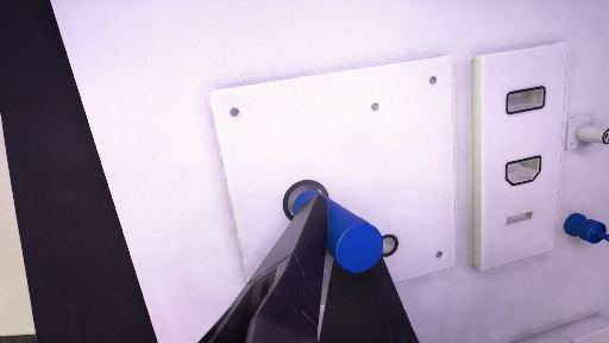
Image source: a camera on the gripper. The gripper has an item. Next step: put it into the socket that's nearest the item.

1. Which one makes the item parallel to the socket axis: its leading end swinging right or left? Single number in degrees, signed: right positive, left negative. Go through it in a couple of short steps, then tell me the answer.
Leading end at (309, 207)
30 mm back along its center line: (336, 229)
If it were straight, that would be at (330, 236)
The difference has a component of 6.0 px right
At about 2.68 px/mm, that's 6.0 / 2.68 = 2.2 mm
Its rear end leans asin(2.2 / 30) = 4° that way, so its leading end points left
=> 4
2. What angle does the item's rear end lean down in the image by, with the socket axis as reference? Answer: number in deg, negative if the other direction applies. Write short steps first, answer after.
Leading end at (309, 207)
30 mm back along its center line: (336, 229)
If it were straight, that would be at (330, 236)
The difference has a component of 6.1 px up in the image
At about 2.58 px/mm, that's 6.1 / 2.58 = 2.4 mm
Its rear end leans asin(2.4 / 30) = 5° that way, so its leading end points down in the image
=> -5
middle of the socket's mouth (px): (306, 202)
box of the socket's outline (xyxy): [287, 184, 324, 220]
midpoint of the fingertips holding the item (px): (330, 211)
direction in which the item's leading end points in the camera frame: [-0.30, -0.16, 0.94]
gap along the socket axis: 6.0 mm
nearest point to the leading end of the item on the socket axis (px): (309, 207)
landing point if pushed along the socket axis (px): (306, 203)
